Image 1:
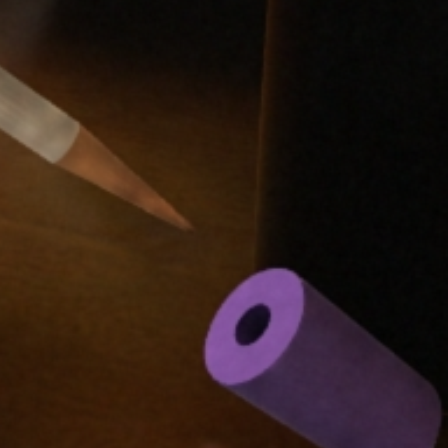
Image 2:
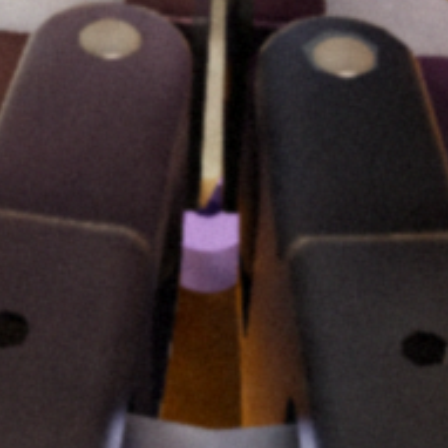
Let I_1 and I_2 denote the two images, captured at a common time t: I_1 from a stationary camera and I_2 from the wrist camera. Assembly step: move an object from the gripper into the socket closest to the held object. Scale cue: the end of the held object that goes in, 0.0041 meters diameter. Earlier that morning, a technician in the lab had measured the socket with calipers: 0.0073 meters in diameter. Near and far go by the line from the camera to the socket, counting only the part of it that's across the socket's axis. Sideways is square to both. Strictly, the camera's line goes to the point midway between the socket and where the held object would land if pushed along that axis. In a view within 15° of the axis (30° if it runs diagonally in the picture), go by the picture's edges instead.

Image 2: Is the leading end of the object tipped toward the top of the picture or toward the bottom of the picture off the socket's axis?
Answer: down
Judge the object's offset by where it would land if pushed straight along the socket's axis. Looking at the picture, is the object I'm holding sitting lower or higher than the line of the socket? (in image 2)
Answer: lower
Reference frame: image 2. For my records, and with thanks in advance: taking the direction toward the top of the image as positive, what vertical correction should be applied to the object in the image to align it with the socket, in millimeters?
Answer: +6.8 mm
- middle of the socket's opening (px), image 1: (252, 324)
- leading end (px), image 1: (194, 231)
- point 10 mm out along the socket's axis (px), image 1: (207, 292)
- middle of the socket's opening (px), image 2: (207, 198)
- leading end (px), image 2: (203, 205)
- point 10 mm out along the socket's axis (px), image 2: (207, 183)
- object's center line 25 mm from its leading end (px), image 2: (207, 152)
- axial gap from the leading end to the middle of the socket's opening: 19.6 mm
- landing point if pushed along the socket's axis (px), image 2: (203, 233)
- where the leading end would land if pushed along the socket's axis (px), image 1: (286, 302)
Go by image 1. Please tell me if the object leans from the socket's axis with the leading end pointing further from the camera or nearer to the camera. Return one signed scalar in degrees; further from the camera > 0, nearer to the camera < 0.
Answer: -3
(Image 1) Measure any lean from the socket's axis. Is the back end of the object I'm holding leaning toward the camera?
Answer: No.
